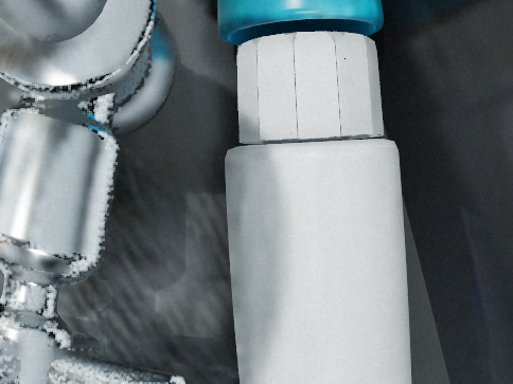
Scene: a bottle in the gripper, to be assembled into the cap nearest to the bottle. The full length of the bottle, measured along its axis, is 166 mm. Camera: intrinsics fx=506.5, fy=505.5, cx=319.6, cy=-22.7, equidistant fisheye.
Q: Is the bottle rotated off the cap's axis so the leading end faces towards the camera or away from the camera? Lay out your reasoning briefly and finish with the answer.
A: If it were straight, the bottle would be seen about 80° from end-on
It's seen about 78° from end-on
Its rear end leans 80 - 78 = 2° towards the camera, so its leading end points away from the camera
=> Away

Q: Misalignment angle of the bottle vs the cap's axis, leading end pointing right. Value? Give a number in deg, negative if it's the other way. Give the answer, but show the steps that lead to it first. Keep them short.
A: Leading end at (305, 48)
50 mm back along its center line: (317, 256)
If it were straight, that would be at (322, 254)
The difference has a component of 5.1 px left
At about 4.33 px/mm, that's 5.1 / 4.33 = 1.2 mm
Its rear end leans asin(1.2 / 50) = 1° that way, so its leading end points right
=> 1
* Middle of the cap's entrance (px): (301, 35)
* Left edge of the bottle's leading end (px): (236, 51)
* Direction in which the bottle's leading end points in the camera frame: [-0.06, -0.94, 0.35]
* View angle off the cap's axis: 79°
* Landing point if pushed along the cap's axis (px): (305, 37)
